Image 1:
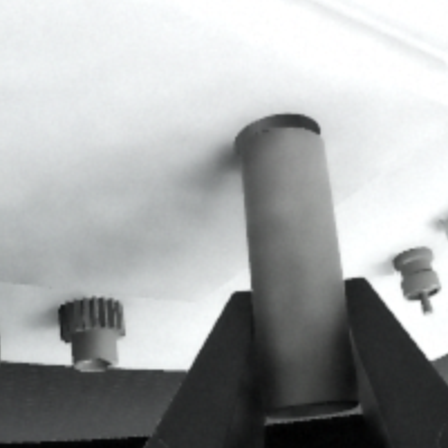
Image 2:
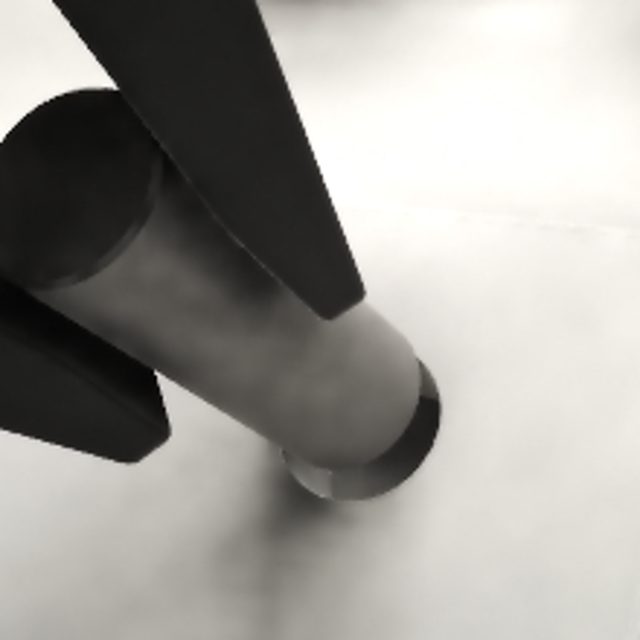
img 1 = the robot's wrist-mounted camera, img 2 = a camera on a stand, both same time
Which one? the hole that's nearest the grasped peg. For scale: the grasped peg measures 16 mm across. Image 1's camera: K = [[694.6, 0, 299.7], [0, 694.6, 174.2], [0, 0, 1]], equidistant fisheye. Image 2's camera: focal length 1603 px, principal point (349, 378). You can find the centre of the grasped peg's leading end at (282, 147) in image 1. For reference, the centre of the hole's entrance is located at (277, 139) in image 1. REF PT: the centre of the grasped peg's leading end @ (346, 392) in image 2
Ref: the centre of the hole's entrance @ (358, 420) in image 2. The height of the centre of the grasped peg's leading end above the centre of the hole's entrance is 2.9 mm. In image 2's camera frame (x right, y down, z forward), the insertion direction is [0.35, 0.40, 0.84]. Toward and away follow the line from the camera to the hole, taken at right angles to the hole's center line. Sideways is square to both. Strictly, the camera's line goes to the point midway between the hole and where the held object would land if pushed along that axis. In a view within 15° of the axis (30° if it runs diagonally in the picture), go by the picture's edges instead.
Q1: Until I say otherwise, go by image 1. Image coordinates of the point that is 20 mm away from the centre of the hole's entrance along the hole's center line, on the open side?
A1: (297, 232)
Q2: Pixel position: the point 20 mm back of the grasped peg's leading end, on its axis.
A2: (293, 246)
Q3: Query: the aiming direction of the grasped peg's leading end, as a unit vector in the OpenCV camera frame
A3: [-0.11, -0.89, 0.44]
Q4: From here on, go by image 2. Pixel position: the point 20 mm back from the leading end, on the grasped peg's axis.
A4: (252, 322)
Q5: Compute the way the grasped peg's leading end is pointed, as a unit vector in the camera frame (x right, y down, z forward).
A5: [0.41, 0.31, 0.86]
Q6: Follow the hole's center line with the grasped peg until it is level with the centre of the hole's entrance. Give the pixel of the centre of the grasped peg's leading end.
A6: (357, 404)
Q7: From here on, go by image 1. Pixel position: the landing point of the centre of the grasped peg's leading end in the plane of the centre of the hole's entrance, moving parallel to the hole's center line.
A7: (279, 134)
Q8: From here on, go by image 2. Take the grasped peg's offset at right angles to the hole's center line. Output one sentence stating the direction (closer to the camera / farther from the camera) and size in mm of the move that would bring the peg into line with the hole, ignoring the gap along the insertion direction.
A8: Move it 1.5 mm closer to the camera.
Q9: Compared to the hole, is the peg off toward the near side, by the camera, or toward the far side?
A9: Toward the far side, 1.5 mm.
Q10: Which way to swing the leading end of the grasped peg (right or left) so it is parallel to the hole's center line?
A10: left
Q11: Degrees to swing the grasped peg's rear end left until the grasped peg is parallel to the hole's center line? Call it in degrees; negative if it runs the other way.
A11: -6
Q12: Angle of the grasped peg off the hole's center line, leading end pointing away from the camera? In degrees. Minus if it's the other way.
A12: 2
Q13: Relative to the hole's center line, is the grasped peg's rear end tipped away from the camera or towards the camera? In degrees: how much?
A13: 2° towards
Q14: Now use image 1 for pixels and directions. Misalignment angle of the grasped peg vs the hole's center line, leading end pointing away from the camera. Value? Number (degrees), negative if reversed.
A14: -3
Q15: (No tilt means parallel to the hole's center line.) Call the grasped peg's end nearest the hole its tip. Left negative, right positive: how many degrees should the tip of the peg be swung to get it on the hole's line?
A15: -6°
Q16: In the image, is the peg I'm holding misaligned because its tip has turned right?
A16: Yes
